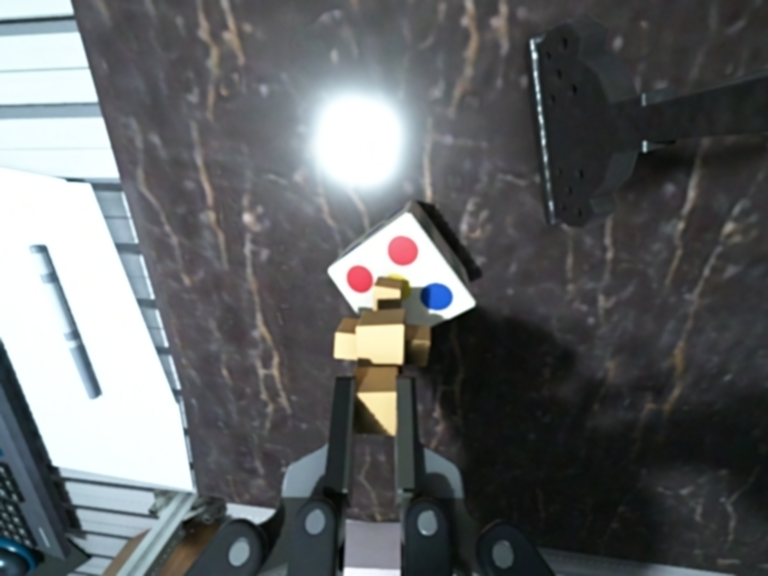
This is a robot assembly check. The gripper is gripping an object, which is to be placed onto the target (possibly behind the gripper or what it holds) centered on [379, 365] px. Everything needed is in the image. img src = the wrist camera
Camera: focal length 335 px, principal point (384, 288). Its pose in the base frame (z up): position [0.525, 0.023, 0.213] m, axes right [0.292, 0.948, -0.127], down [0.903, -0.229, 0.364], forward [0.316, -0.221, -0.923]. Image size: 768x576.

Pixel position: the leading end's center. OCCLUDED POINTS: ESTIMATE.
(375, 387)
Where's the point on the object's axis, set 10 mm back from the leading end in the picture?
(374, 405)
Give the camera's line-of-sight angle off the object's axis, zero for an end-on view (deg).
41
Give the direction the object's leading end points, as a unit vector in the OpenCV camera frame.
[0.01, -0.41, 0.91]
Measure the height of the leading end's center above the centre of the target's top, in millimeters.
2.4
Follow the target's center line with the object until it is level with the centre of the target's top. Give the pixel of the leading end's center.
(376, 383)
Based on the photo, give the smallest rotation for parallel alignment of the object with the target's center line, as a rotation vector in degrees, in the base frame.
[6, -5, 0]
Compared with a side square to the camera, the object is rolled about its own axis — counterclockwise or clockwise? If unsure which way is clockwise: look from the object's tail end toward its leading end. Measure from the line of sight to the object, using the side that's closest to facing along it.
counterclockwise
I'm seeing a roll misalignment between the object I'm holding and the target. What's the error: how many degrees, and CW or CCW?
2° CCW
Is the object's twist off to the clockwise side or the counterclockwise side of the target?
counterclockwise
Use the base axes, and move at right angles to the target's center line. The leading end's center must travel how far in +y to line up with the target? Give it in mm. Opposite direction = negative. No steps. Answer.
3.8
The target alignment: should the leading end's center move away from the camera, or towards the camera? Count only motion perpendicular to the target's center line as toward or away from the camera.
towards
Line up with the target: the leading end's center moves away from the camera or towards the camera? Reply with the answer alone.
towards
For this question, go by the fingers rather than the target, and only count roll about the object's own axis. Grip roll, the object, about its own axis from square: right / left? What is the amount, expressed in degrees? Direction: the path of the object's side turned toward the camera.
3 deg left
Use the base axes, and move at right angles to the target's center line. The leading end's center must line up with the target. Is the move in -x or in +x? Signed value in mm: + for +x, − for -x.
-7.9
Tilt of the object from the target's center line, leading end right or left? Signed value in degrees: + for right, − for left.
-7
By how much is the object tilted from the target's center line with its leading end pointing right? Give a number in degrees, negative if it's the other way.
-7
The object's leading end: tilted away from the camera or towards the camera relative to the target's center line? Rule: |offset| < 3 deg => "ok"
ok
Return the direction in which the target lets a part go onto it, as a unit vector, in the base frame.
[0.00, 0.00, -1.00]
